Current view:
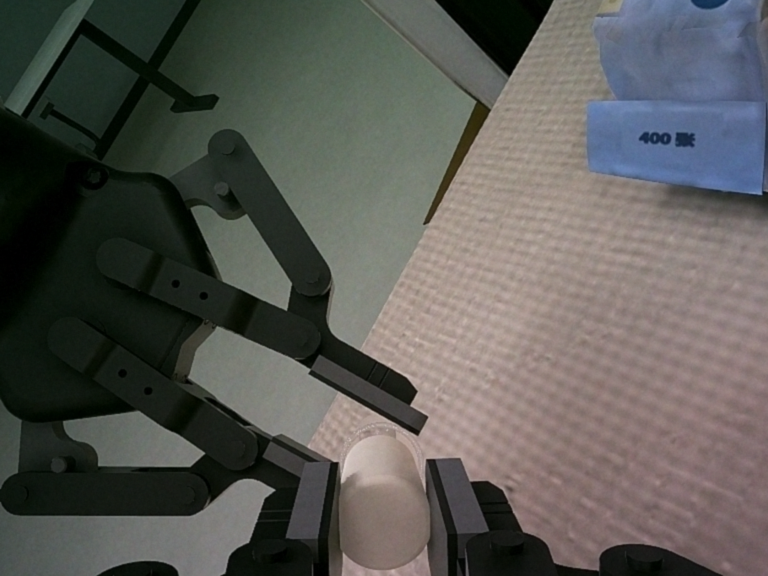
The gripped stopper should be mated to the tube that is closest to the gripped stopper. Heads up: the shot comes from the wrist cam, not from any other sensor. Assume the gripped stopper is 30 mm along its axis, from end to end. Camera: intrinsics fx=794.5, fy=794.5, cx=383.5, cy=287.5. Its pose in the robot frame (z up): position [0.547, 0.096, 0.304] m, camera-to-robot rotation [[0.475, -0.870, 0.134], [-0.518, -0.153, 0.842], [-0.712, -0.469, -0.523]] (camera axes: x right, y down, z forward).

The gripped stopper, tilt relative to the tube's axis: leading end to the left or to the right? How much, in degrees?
left, 0.8°
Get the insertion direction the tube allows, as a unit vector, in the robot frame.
[0.00, 0.82, -0.58]
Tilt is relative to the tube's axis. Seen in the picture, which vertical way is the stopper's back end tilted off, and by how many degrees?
Down, 16.6°
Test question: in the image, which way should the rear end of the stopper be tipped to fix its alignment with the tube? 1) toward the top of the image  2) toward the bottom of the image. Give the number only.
1
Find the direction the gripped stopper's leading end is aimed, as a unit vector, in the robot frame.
[0.25, 0.87, -0.43]
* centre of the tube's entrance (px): (381, 465)
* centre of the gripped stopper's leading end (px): (379, 468)
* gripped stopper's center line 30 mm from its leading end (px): (382, 525)
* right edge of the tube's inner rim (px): (418, 465)
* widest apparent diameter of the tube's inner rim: 77 px
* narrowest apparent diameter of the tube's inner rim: 74 px
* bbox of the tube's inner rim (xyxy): [343, 428, 418, 504]
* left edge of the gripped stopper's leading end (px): (344, 468)
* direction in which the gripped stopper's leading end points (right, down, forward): [-0.02, -0.14, 0.99]
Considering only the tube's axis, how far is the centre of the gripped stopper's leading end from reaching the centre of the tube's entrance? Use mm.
Hard to tell when looking along the axis: probably 0 to 15 mm. A look from the side would settle it.
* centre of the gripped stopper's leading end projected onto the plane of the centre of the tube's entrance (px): (379, 466)
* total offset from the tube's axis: 0.4 mm
